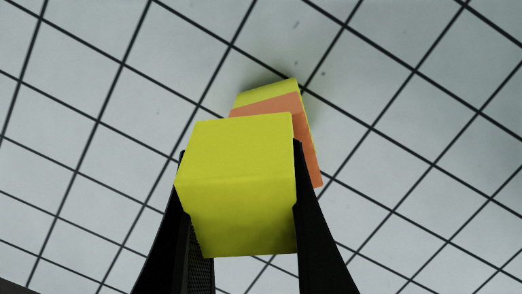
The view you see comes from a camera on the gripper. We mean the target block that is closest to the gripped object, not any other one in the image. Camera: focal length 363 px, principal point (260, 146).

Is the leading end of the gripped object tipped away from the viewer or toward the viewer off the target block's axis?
Toward
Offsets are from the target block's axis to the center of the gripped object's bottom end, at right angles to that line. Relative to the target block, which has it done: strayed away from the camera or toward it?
toward
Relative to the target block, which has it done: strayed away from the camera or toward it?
toward
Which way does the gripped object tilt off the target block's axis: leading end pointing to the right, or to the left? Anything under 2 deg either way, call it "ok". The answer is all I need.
ok
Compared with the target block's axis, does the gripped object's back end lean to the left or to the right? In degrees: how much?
Left, 1 deg
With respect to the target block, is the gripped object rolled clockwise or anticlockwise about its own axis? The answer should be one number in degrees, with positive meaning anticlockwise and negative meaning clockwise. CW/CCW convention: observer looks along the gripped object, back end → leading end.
-9
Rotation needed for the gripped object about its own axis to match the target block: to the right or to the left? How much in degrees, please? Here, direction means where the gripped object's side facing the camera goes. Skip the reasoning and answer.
Left, 9 deg
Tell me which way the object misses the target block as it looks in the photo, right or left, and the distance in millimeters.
Left, 9.6 millimeters
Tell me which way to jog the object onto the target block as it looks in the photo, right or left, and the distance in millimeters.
Right, 9.6 millimeters
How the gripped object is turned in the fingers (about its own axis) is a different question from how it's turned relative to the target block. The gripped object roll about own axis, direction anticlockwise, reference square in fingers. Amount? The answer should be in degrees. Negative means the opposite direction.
-1
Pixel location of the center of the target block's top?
(274, 161)
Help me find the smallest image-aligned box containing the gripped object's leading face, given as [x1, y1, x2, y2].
[195, 110, 299, 191]
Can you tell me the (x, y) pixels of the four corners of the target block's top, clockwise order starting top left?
(221, 134), (304, 111), (324, 187), (247, 206)
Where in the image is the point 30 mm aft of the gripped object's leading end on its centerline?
(243, 211)
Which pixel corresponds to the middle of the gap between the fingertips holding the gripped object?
(245, 153)
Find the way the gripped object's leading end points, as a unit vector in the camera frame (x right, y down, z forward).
[0.05, -0.59, 0.81]
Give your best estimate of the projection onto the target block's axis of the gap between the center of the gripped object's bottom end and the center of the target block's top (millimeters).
6.6 mm
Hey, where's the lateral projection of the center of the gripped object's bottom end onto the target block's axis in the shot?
(274, 169)
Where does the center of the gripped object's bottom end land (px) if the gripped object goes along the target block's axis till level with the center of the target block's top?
(251, 147)
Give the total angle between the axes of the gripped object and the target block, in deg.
13 deg
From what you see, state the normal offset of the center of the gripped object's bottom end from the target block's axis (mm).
11.2 mm
